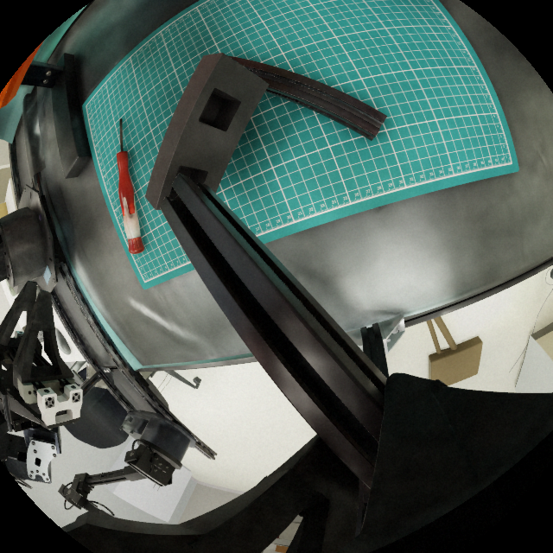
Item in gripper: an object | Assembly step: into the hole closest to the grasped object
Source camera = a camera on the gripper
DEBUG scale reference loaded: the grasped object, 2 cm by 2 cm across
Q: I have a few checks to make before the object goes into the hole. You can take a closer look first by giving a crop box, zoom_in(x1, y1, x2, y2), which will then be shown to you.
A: zoom_in(140, 70, 370, 300)
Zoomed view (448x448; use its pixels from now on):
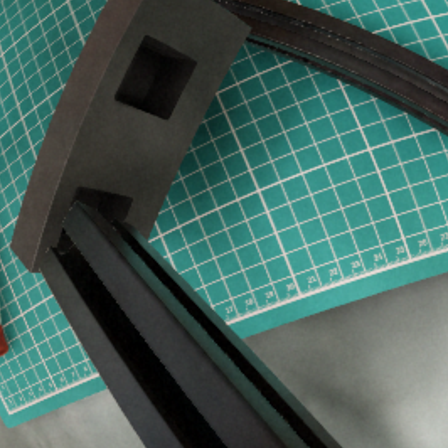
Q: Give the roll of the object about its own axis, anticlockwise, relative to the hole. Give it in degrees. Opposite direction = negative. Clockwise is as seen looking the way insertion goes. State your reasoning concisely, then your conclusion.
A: Across its leading end, its midline runs from (68, 278) to (106, 213)
Matched to the hole, that would run from (74, 279) to (100, 212)
So it's rolled about 10° clockwise
So: -10
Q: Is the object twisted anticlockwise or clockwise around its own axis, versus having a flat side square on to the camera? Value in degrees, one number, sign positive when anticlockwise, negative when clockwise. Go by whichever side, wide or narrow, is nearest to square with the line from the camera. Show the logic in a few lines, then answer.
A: Across its leading end, its midline runs from (68, 278) to (106, 213)
Square to the camera, that would run from (56, 270) to (117, 223)
So it's rolled about 27° anticlockwise
So: +27
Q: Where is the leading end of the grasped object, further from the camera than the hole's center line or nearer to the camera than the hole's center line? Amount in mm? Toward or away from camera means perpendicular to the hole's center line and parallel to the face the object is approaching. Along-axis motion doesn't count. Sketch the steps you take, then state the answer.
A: Leading end at (86, 246), hole at (95, 223)
Gap along the axis ≈ 26.8 mm
Pushed straight in, it lands at (49, 213)
Its miss has a component of 40.9 px nearer to the camera
Scale that way ≈ 2.57 px/mm
Offset = 40.9 / 2.57 = 15.9 mm
So: Nearer, 15.9 mm
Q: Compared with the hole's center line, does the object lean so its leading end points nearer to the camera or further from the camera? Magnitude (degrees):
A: Further, 1 deg
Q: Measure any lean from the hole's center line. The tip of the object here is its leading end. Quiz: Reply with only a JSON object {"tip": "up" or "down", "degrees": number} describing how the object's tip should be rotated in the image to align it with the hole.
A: {"tip": "down", "degrees": 6}
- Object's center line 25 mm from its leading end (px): (125, 297)
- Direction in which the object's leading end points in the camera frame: [-0.60, -0.68, 0.41]
